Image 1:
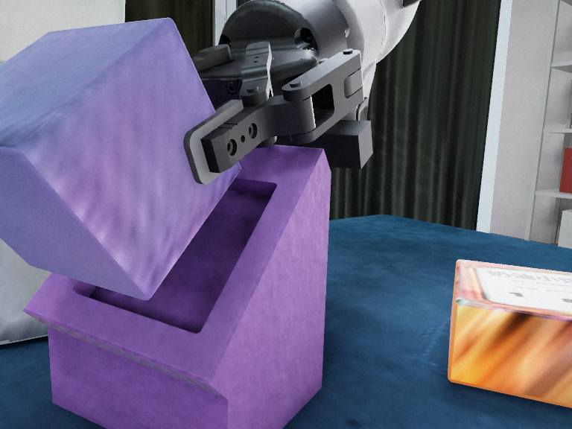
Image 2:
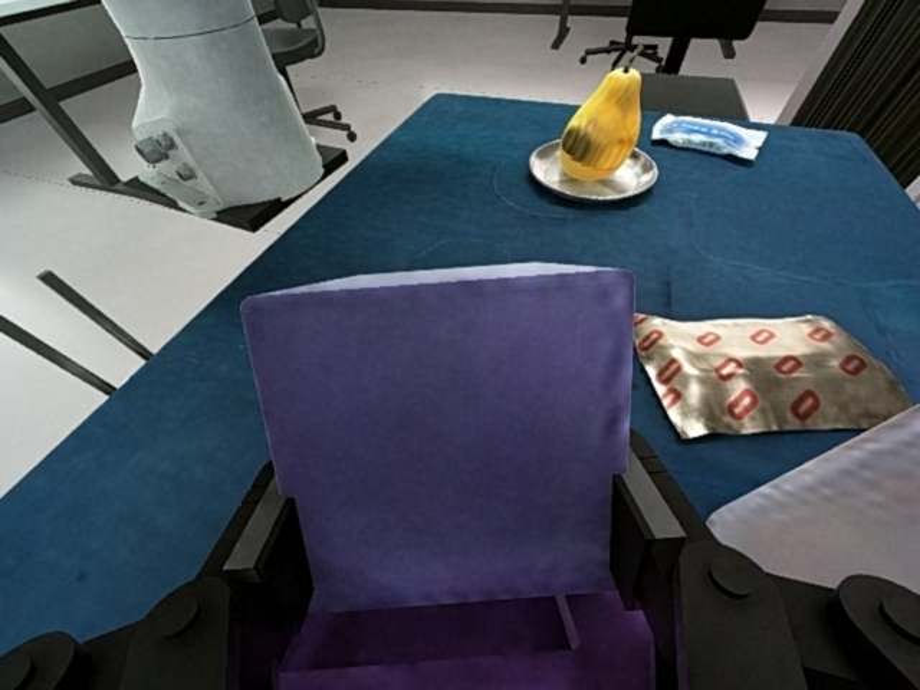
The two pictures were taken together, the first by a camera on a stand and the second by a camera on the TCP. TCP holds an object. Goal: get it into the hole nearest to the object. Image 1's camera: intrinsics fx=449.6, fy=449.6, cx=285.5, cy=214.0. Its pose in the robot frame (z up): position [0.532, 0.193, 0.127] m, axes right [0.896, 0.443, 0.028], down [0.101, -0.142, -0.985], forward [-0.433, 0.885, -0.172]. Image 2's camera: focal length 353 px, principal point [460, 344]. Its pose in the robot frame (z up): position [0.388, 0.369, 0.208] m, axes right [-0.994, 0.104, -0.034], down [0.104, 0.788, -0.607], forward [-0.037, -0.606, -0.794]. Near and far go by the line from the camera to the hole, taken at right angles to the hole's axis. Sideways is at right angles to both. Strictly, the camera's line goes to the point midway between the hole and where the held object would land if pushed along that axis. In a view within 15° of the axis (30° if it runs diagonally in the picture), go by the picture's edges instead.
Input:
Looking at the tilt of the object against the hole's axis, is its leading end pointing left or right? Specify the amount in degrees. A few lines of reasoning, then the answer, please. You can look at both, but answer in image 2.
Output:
Leading end at [460, 497]
50 mm back along its center line: [447, 345]
If it were straight, that would be at [444, 342]
The difference has a component of 2.4 px right
At about 3.45 px/mm, that's 2.4 / 3.45 = 0.7 mm
Its back end leans asin(0.7 / 50) = 1° that way, so its leading end points left
=> 1 degree left
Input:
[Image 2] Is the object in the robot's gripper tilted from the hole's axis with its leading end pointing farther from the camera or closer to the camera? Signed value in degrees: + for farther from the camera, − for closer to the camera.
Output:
+6
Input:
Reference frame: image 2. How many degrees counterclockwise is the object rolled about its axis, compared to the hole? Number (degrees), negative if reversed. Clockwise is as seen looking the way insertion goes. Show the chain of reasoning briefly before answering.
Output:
Across its leading end, its midline runs from [351, 505] to [569, 489]
Matched to the hole, that would run from [351, 504] to [570, 490]
So it's rolled about 0°
=> 0
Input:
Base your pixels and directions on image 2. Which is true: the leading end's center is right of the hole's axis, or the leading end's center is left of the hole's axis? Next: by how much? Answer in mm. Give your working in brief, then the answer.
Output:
Leading end at [460, 497], hole at [428, 540]
Gap along the axis ≈ 13.1 mm
Pushed straight in, it lands at [464, 534]
Its miss has a component of 36.2 px right
Scale that way ≈ 3.13 px/mm
Offset = 36.2 / 3.13 = 11.6 mm
=> 11.6 mm right
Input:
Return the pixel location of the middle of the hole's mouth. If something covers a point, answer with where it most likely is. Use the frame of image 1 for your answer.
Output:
[175, 236]
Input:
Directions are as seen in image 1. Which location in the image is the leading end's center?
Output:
[139, 217]
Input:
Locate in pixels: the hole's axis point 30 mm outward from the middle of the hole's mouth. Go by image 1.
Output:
[140, 194]
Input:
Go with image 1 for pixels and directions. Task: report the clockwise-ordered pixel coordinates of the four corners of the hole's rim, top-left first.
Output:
[158, 168], [278, 183], [198, 334], [70, 291]
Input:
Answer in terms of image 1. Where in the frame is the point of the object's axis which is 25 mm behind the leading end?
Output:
[109, 175]
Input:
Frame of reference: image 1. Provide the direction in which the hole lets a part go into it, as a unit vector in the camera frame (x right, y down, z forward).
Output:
[0.29, 0.61, 0.74]
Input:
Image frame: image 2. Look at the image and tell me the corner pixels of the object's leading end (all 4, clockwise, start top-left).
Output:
[376, 445], [542, 433], [622, 597], [303, 618]
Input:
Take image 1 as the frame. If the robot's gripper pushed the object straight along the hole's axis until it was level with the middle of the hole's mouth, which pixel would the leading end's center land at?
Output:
[154, 234]
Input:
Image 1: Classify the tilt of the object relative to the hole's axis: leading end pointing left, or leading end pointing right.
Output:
Left
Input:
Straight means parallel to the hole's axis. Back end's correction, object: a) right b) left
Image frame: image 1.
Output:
b
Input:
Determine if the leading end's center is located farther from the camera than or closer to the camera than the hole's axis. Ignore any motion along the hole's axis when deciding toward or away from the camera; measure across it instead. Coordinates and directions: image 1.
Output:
Farther
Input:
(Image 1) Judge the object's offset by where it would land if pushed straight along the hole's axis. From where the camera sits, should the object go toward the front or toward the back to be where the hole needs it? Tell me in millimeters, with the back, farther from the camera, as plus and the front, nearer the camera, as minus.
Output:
-9.7 mm
